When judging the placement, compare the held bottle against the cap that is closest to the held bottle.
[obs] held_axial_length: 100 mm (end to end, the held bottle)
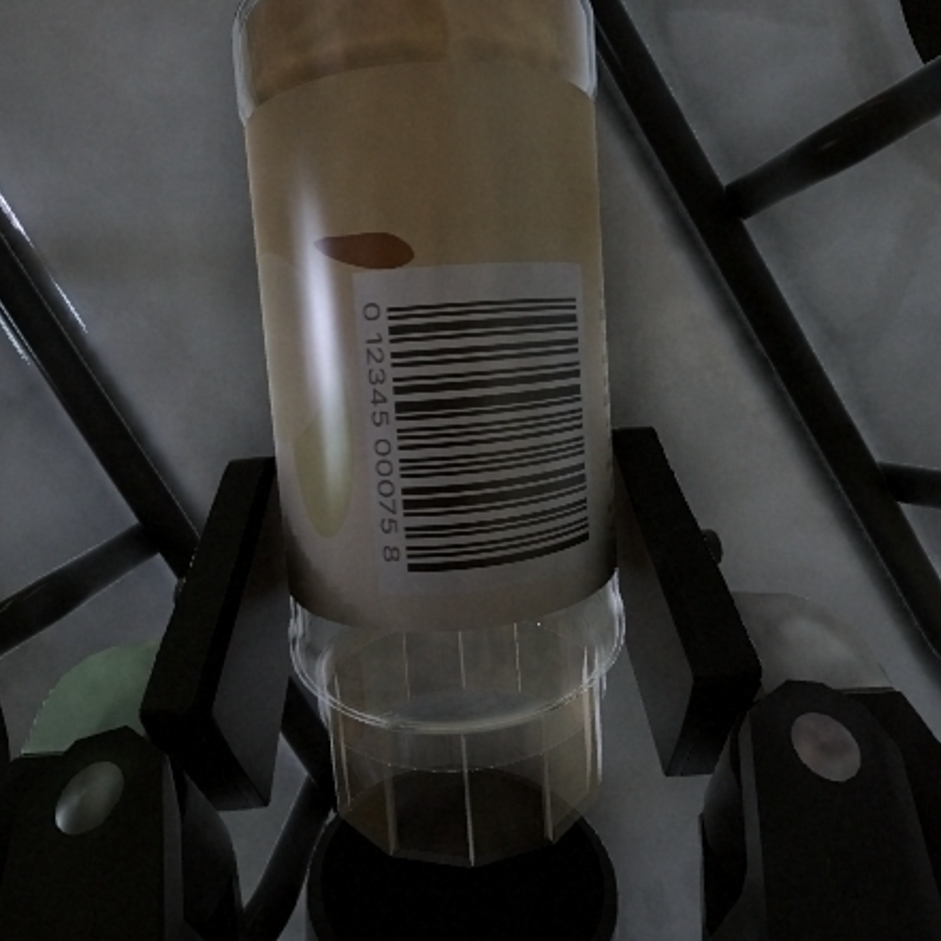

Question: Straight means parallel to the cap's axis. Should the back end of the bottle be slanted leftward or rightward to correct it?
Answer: It should be slanted rightward.

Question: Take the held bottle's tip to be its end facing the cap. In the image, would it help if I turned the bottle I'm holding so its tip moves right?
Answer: No
